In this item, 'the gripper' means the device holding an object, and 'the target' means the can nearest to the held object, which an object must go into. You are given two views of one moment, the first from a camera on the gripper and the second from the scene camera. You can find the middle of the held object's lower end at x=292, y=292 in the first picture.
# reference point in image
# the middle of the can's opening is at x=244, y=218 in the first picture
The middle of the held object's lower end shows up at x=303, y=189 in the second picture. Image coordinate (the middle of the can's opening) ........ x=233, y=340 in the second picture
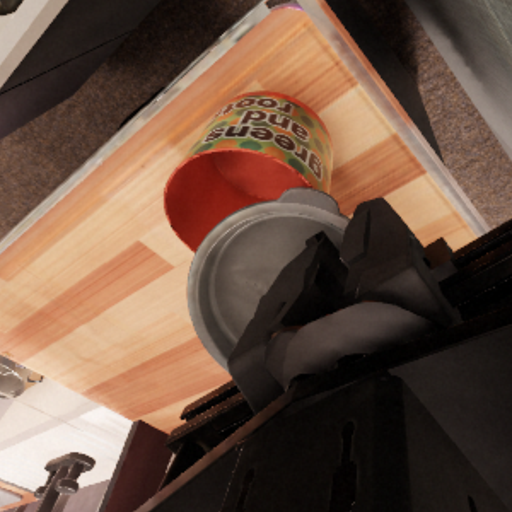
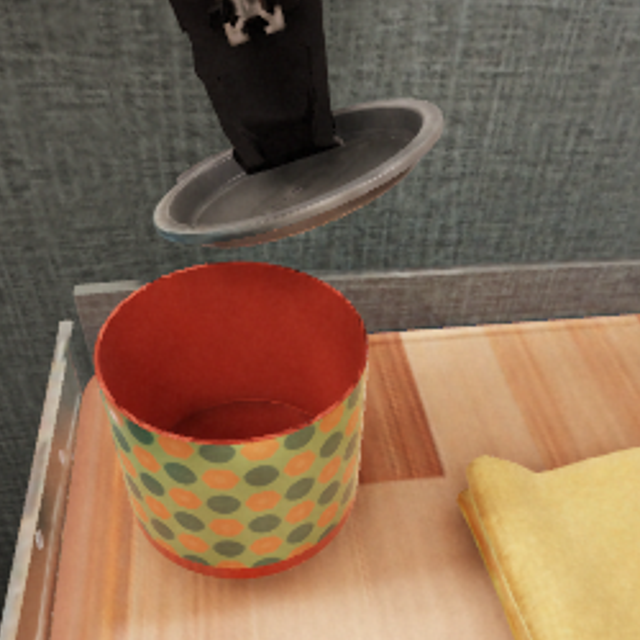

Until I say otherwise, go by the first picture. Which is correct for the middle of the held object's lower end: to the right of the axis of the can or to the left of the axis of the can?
Right
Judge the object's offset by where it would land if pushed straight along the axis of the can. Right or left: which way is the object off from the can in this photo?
It's off to the right.
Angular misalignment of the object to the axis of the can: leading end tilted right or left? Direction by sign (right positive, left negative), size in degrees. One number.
7
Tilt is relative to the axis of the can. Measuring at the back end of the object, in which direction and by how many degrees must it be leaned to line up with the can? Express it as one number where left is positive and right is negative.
-7°
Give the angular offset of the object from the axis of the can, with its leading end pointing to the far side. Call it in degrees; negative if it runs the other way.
22
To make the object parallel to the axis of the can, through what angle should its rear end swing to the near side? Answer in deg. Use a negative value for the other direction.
-22
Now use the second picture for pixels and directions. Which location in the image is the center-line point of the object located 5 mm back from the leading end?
x=295, y=168
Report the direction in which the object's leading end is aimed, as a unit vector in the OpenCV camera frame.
[0.32, 0.78, 0.53]
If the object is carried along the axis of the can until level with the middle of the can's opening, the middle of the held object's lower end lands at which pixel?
x=303, y=295
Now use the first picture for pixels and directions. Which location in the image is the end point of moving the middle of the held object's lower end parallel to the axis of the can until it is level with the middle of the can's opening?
x=303, y=231
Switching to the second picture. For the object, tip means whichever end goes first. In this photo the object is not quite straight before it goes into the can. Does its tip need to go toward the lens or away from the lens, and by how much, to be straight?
Away from the lens, 13°
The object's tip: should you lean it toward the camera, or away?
away
